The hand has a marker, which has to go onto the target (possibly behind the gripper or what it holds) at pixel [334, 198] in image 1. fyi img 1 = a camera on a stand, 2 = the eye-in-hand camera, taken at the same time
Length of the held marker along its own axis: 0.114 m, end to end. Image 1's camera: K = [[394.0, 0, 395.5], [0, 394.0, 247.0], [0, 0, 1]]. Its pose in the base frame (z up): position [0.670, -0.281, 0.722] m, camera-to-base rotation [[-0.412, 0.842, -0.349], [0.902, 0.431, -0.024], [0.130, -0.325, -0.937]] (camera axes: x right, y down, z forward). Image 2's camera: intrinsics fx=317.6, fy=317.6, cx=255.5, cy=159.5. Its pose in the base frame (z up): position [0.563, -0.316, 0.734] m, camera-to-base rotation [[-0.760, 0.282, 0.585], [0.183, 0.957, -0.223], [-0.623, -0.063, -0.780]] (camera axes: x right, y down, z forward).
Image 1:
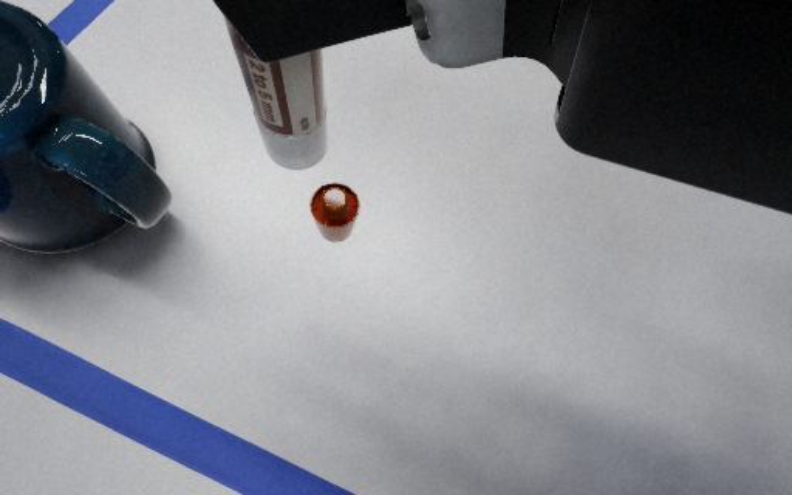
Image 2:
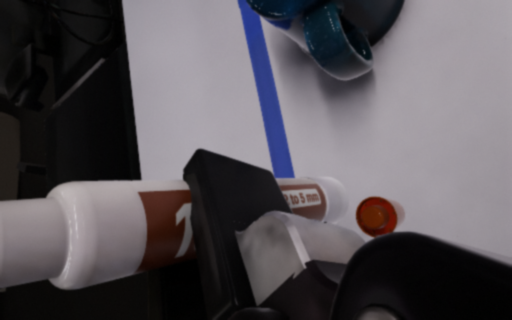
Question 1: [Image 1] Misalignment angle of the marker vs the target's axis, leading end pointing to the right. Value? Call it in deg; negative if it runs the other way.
-0.1
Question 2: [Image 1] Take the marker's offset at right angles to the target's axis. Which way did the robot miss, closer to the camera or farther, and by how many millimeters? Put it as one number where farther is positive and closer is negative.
+2.7 mm
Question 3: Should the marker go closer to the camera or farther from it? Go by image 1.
Closer
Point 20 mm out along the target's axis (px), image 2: (354, 221)
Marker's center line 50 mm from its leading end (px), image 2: (236, 212)
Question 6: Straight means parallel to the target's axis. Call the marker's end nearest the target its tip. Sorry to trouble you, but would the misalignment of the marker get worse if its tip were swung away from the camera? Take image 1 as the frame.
Yes
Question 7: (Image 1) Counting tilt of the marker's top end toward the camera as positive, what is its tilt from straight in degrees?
2.0°
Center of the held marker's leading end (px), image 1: (296, 142)
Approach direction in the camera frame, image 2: [0.62, 0.06, 0.78]
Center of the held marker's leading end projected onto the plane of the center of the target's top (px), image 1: (306, 194)
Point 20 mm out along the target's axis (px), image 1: (333, 171)
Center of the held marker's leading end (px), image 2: (326, 200)
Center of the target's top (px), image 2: (371, 217)
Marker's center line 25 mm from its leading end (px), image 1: (285, 83)
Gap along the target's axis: 32.9 mm
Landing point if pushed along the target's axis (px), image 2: (358, 197)
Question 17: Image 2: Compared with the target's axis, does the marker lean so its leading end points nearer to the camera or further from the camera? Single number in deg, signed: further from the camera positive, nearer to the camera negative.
-1.5
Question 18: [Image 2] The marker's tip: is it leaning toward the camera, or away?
toward
